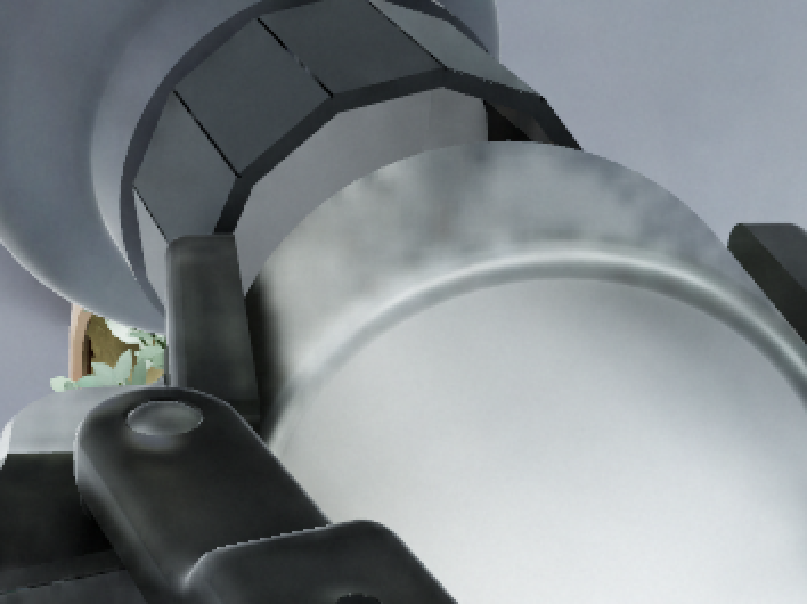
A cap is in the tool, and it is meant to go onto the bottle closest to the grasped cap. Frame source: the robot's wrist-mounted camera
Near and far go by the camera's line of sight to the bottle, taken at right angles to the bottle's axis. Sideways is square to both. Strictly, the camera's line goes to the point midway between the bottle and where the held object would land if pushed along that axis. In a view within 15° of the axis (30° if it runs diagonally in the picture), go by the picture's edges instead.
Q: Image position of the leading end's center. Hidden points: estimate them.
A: x=492, y=397

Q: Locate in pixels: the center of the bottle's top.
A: x=407, y=277

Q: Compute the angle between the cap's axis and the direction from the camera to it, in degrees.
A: 29

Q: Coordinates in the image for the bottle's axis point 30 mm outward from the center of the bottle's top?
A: x=552, y=446

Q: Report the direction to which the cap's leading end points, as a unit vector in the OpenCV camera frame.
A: [0.00, -0.27, 0.96]

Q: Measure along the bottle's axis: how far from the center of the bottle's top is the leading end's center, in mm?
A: 14.6 mm

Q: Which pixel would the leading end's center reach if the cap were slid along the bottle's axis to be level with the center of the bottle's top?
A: x=427, y=319

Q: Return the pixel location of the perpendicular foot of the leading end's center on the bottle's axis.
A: x=471, y=352

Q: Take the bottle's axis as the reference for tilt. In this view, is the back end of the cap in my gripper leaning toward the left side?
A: Yes

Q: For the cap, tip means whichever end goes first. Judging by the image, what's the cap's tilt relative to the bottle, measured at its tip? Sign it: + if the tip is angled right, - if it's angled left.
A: 9°

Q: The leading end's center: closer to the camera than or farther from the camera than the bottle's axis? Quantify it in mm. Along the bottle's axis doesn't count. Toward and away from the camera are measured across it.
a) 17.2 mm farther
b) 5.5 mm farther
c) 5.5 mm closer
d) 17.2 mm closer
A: b

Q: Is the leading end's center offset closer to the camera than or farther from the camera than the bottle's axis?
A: Farther

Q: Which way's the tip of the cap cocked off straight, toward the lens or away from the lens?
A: Away

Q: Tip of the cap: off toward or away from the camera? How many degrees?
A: Away, 15°
